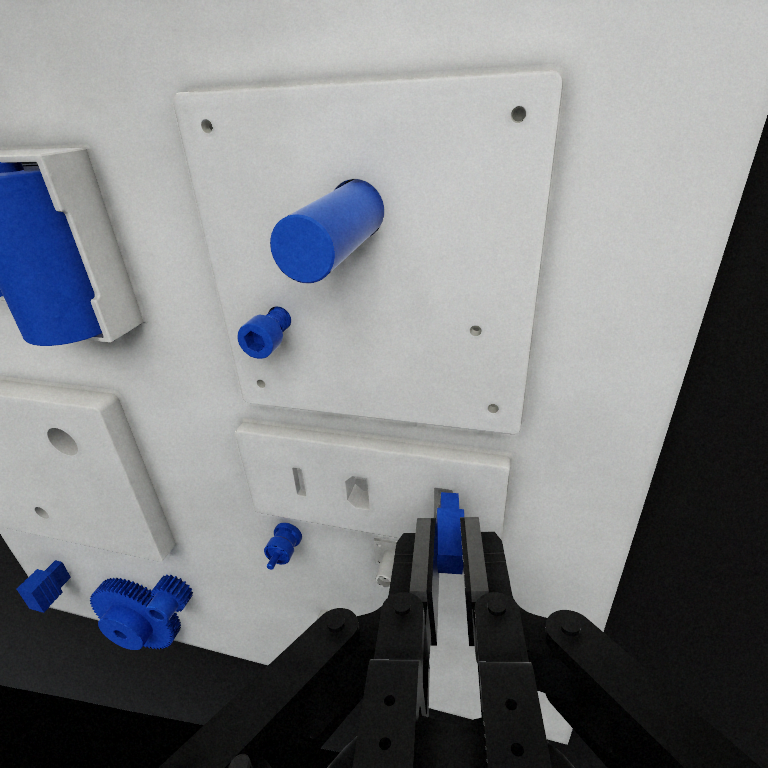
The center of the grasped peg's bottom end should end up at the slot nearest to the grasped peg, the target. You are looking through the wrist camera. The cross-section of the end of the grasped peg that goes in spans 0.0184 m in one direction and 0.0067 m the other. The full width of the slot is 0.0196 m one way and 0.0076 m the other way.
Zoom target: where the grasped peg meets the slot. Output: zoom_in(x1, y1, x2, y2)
zoom_in(340, 430, 520, 610)
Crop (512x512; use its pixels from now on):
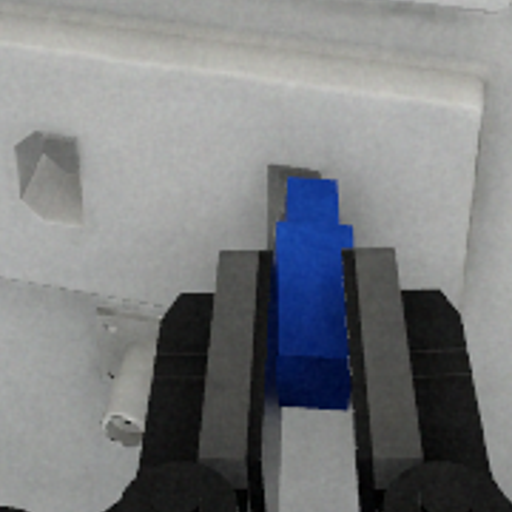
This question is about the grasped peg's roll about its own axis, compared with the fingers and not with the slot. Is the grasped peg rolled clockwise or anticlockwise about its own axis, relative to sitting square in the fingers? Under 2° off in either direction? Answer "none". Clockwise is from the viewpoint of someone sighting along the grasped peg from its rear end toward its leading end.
Clockwise
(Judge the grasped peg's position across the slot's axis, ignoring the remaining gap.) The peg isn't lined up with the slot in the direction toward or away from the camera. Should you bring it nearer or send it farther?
Farther
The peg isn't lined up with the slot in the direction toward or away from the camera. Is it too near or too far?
Too near
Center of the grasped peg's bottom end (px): (308, 227)
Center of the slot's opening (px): (292, 217)
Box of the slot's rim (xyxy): [266, 163, 320, 269]
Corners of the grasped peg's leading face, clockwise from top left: (287, 177), (337, 179), (328, 275), (280, 272)
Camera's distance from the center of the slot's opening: 20.9 cm
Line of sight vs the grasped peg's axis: 46°
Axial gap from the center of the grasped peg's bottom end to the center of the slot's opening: 7.2 mm
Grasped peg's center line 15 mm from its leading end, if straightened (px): (290, 311)
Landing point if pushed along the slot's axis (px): (316, 191)
